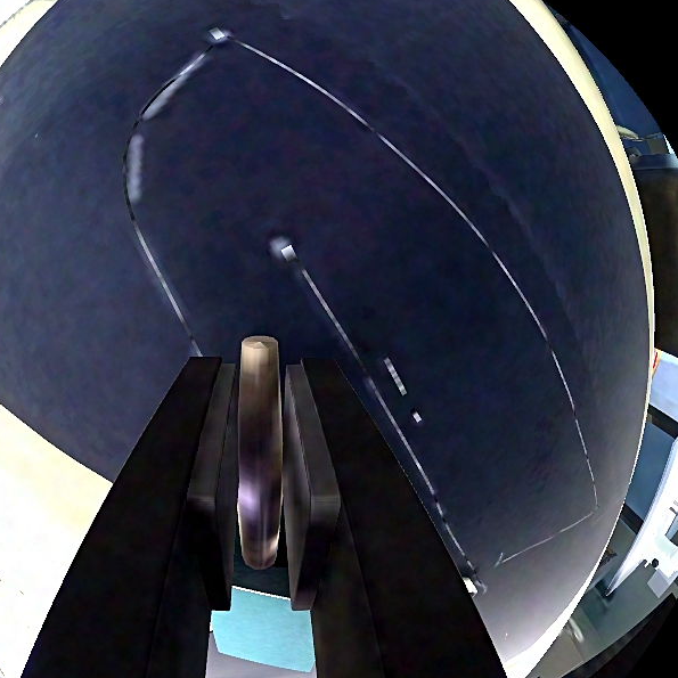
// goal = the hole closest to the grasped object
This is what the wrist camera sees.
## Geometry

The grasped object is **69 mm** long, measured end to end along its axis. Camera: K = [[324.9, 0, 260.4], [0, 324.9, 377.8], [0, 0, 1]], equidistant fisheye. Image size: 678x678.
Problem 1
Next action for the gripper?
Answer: Swing the grasped object's back end 8 degrees away from the camera, pivoting on its leading end. Shift the grasped object 6.6 mm right and 2.8 mm away from the camera. Then guide it straight in.
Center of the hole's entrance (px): [280, 551]
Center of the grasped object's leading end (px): [259, 555]
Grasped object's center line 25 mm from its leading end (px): [259, 506]
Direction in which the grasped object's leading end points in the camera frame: [0.00, 0.88, 0.47]
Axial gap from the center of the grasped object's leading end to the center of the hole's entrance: 1.3 mm
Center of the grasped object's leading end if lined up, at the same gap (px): [280, 549]
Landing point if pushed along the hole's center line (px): [259, 557]
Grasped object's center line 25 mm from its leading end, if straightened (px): [259, 496]
